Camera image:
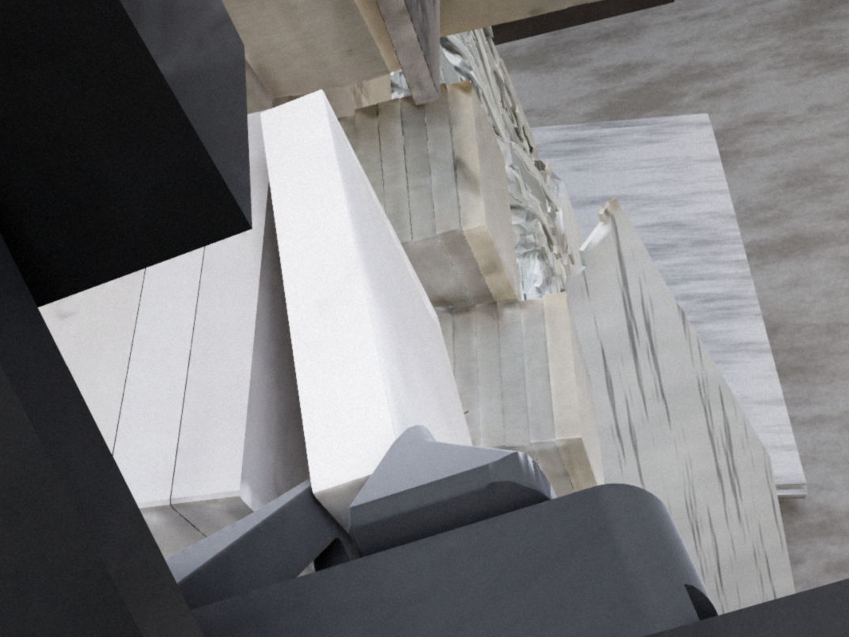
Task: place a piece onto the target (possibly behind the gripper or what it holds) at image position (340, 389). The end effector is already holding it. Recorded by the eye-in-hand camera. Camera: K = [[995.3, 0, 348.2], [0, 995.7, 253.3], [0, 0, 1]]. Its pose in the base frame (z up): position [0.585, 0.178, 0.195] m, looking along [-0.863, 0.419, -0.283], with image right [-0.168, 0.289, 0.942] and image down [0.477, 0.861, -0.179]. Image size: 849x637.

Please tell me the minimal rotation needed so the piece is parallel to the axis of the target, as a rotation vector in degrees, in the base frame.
[-5, 10, 0]
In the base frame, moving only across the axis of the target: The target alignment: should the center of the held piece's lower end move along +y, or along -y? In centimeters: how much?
1.23 cm +y
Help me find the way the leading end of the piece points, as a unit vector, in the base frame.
[0.18, 0.08, -0.98]
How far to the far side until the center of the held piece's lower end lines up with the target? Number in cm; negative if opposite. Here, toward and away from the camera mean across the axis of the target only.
2.29
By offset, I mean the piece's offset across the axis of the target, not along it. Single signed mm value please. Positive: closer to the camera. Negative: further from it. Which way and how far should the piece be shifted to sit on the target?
-22.9
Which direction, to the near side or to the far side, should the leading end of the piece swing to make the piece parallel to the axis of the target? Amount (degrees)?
6 deg to the far side
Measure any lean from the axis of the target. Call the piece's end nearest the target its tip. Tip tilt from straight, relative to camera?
6° toward the camera.
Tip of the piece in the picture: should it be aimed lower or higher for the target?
higher
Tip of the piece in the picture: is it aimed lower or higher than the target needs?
lower
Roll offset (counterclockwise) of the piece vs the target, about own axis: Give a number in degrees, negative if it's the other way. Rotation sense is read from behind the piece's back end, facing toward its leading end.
-1
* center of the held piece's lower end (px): [363, 388]
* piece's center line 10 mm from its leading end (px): [404, 374]
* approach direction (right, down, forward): [-0.94, 0.18, 0.28]
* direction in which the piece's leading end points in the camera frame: [-0.93, 0.33, 0.16]
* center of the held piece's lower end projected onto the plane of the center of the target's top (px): [310, 395]
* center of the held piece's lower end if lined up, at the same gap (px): [389, 381]
